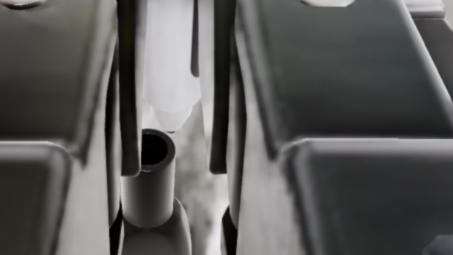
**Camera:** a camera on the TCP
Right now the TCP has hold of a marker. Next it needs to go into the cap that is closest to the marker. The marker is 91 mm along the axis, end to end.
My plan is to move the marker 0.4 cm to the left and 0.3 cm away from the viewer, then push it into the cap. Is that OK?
Not yet. Swing the marker's back end 12° away from the viewer, pivoting on its leading end. Then make that move, and guide it straight in.
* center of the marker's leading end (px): [171, 132]
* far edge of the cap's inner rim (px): [148, 133]
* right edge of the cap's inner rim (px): [168, 149]
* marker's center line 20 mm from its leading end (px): [172, 70]
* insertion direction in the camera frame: [0.01, 0.62, 0.78]
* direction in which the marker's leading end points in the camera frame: [0.03, 0.44, 0.90]
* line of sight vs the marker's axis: 28°
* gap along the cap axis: 0.8 cm
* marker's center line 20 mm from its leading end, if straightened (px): [174, 48]
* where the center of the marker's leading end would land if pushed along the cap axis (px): [169, 162]
